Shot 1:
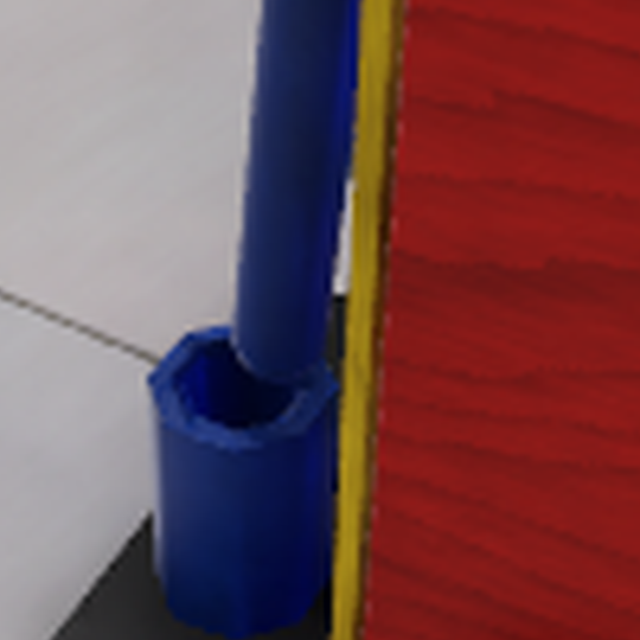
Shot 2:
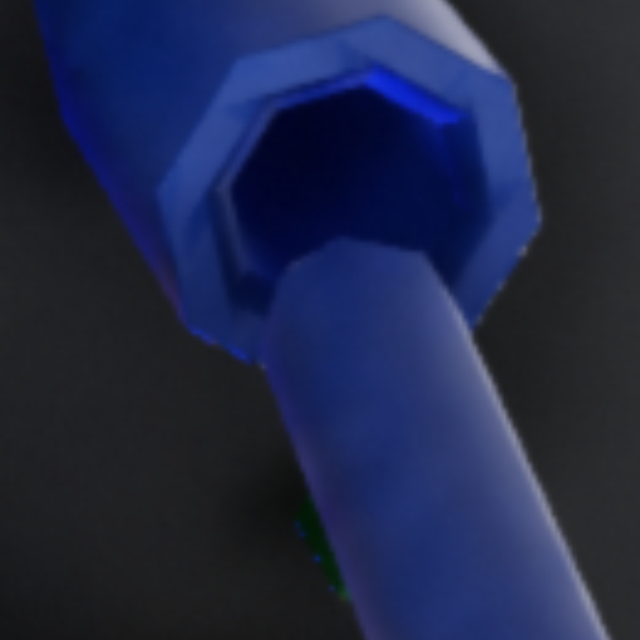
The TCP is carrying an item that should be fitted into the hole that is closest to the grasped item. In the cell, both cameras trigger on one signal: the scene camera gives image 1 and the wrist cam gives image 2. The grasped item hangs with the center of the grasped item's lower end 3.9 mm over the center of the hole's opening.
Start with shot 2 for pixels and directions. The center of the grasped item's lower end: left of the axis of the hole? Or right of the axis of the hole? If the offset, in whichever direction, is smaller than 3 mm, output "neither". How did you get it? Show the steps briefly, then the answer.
Leading end at (347, 304), hole at (351, 208)
Gap along the axis ≈ 3.9 mm
Pushed straight in, it lands at (327, 274)
Its miss has a component of 24.0 px left
Scale that way ≈ 20.37 px/mm
Offset = 24.0 / 20.37 = 1.2 mm
Final answer: neither
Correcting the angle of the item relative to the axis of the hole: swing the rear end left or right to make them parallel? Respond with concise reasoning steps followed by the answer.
Leading end at (347, 304)
30 mm back along its center line: (473, 607)
If it were straight, that would be at (521, 563)
The difference has a component of 47.6 px left
At about 22.83 px/mm, that's 47.6 / 22.83 = 2.1 mm
Its rear end leans asin(2.1 / 30) = 4° that way, so its leading end points right
Final answer: right
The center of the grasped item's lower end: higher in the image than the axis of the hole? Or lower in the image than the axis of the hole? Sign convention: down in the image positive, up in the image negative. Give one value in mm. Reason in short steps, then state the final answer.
Leading end at (347, 304), hole at (351, 208)
Gap along the axis ≈ 3.9 mm
Pushed straight in, it lands at (327, 274)
Its miss has a component of 63.2 px down in the image
Scale that way ≈ 19.51 px/mm
Offset = 63.2 / 19.51 = 3.2 mm
Final answer: +3.2
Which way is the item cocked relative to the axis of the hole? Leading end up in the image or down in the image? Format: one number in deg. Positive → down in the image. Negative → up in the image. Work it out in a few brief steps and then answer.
Leading end at (347, 304)
30 mm back along its center line: (473, 607)
If it were straight, that would be at (521, 563)
The difference has a component of 39.8 px down in the image
At about 21.3 px/mm, that's 39.8 / 21.3 = 1.9 mm
Its rear end leans asin(1.9 / 30) = 4° that way, so its leading end points up in the image
Final answer: -4
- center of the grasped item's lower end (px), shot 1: (277, 357)
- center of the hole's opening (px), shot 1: (243, 380)
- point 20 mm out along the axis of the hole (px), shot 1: (243, 228)
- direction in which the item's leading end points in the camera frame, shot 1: [-0.21, 0.75, 0.63]
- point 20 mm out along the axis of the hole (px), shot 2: (461, 366)
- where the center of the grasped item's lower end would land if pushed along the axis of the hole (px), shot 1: (276, 385)
